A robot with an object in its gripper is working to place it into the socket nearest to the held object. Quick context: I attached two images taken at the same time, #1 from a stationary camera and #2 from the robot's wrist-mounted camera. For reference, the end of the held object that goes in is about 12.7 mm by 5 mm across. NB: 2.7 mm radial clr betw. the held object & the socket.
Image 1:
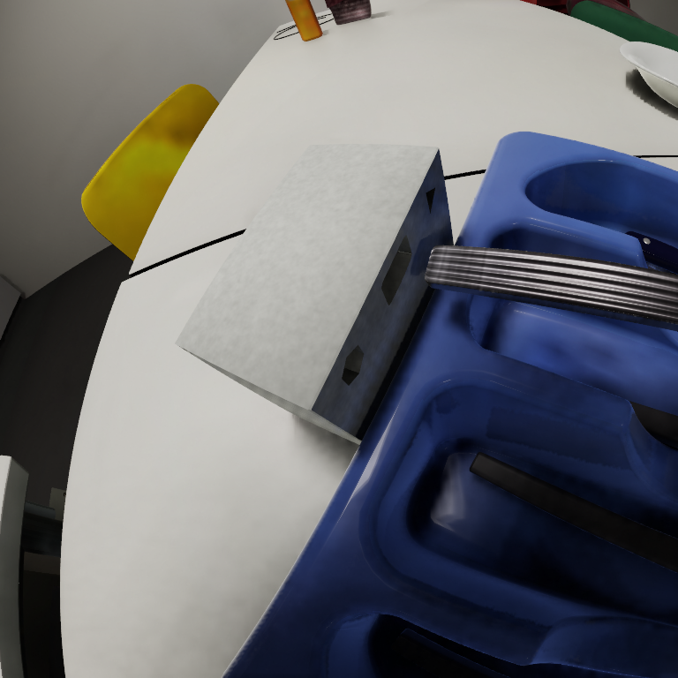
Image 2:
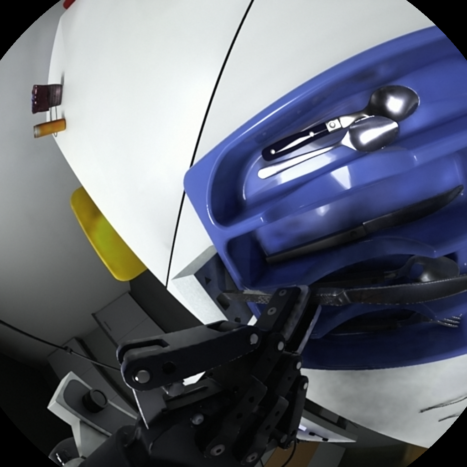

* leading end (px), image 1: (430, 266)
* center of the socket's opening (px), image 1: (398, 270)
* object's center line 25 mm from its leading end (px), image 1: (519, 276)
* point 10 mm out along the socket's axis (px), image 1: (433, 277)
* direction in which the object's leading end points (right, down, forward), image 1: [-0.77, -0.18, 0.61]
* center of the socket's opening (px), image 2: (223, 301)
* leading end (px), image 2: (226, 294)
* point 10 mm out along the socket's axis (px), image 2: (229, 301)
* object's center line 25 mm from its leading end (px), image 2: (241, 295)
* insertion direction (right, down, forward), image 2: [-0.68, 0.29, 0.67]
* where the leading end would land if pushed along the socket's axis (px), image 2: (222, 295)
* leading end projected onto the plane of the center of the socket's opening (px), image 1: (408, 261)
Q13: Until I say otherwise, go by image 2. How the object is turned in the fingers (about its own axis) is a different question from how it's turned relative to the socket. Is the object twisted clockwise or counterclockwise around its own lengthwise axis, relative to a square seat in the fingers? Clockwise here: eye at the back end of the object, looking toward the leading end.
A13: counterclockwise
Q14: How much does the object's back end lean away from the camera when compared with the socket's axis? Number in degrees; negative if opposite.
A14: -8
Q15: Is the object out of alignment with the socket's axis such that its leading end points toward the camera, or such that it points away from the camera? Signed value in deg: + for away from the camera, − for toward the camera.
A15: 8
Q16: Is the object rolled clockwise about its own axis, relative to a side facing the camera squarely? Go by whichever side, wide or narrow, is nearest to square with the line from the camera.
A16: yes
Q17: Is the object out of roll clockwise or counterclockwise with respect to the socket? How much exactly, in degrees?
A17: 10° counterclockwise
